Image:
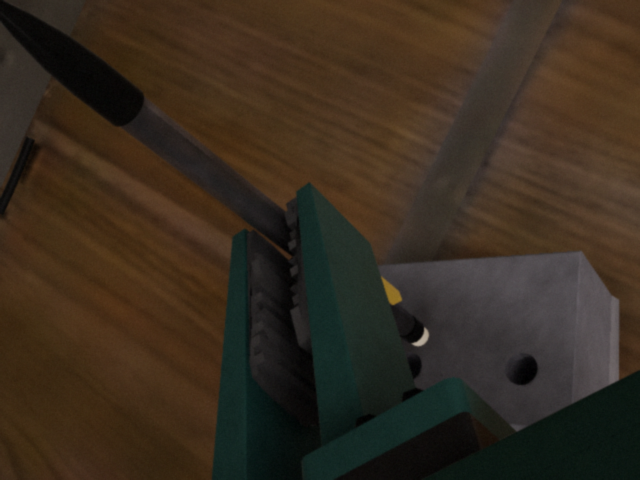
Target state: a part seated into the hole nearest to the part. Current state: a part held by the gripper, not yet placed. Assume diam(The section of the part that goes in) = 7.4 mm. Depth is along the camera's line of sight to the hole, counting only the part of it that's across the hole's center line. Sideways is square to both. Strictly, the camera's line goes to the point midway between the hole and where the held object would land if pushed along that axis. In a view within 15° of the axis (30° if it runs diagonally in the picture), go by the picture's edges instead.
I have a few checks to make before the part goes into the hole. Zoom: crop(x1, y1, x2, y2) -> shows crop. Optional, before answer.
crop(360, 280, 500, 420)
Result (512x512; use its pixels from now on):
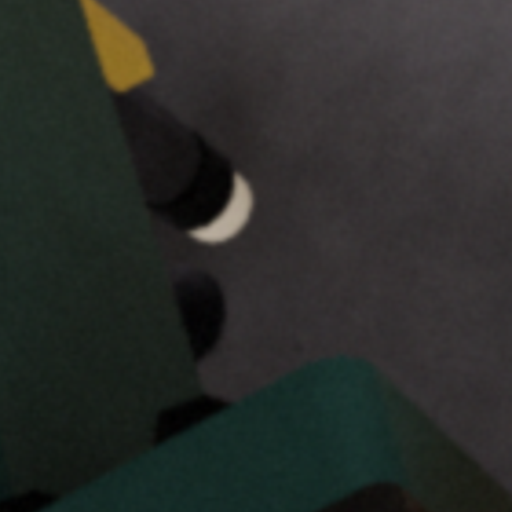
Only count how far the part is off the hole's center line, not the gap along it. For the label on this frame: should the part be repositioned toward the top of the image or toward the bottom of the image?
Bottom
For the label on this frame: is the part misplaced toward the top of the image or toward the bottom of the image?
Top
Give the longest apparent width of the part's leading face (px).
75 px
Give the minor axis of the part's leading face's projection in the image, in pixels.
63 px
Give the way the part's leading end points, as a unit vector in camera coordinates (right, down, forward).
[0.55, 0.45, 0.71]
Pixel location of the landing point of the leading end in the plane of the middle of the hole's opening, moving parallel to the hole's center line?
(226, 213)
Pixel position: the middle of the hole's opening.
(175, 317)
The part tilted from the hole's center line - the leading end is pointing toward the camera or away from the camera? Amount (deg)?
toward, 1 deg
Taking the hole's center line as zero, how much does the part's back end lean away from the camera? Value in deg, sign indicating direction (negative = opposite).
1
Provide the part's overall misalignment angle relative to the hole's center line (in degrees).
1 deg
